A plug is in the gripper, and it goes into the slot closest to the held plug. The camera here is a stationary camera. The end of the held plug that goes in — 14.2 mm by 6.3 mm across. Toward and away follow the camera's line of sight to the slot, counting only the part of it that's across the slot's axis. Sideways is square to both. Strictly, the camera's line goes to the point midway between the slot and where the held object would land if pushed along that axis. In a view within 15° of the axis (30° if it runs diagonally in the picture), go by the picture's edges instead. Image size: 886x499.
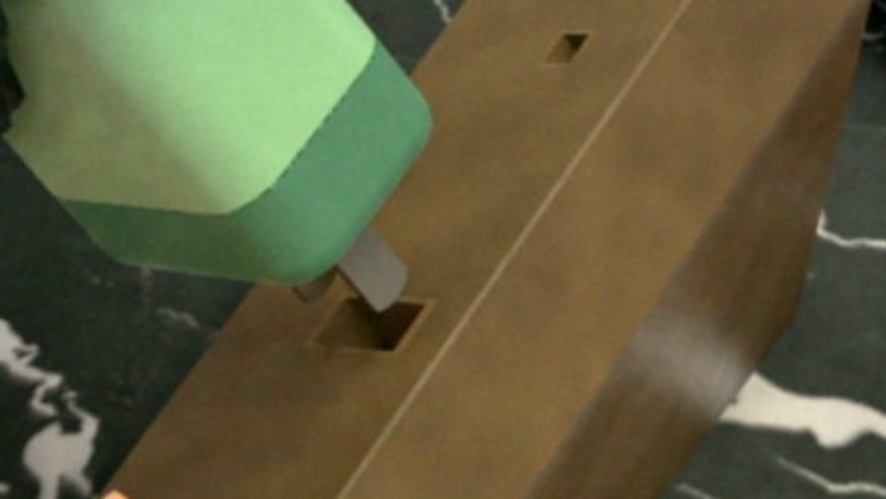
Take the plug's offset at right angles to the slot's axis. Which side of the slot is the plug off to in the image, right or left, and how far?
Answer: Right, 1.6 mm
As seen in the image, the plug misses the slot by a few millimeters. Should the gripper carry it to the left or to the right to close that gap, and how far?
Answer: To the left, 1.6 mm
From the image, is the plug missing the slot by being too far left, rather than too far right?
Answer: No
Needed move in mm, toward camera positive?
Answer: -4.1 mm
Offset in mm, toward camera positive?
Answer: 4.1 mm
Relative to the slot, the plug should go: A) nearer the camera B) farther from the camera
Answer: B
